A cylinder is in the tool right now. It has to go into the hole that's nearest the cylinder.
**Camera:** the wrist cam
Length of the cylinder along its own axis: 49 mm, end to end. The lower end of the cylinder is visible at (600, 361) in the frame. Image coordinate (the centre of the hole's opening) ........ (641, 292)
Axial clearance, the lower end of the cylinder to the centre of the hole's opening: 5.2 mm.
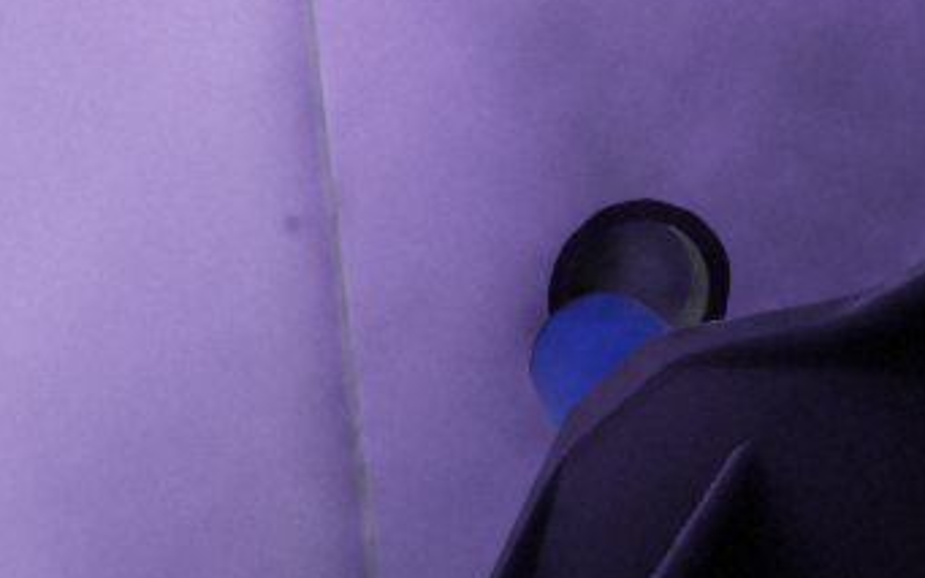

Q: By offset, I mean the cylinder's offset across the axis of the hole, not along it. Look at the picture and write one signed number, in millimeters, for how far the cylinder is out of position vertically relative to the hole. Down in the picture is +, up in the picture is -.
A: +6.4 mm
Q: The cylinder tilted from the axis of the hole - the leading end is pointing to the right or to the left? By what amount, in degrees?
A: 0.1 deg left
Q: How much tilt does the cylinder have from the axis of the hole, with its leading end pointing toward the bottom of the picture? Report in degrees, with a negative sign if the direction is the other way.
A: -0.1
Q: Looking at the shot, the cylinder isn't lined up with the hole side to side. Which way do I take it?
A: Right
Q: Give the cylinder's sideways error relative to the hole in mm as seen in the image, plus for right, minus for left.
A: -6.1 mm
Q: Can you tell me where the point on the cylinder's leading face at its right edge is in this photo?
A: (669, 355)
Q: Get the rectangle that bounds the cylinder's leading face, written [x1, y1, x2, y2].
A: [529, 291, 669, 429]
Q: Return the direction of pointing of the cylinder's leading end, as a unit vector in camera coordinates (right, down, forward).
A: [-0.32, -0.16, 0.93]
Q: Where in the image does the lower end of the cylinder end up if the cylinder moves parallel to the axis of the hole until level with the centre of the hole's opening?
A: (591, 349)
